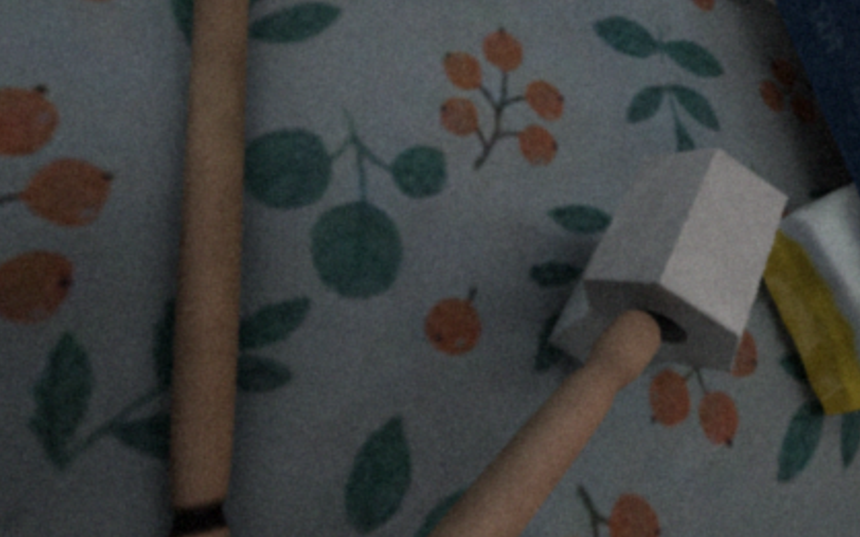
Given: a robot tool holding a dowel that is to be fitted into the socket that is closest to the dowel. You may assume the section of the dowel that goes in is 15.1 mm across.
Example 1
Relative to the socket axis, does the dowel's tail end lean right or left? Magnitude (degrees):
Left, 14°

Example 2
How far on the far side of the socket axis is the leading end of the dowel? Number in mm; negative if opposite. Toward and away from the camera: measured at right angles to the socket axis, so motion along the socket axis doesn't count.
-13.6

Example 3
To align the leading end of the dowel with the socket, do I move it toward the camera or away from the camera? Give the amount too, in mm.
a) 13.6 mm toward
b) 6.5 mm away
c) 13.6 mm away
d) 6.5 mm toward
c

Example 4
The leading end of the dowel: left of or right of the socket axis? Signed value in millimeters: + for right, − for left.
-3.2

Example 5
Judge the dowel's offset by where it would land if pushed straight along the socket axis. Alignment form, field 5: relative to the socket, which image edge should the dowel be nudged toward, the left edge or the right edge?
Right edge
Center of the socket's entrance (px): [657, 326]
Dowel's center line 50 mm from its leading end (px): [530, 464]
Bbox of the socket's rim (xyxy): [628, 309, 687, 343]
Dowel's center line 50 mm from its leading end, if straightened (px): [573, 493]
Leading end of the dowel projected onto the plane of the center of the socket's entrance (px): [654, 305]
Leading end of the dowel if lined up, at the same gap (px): [652, 338]
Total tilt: 15°
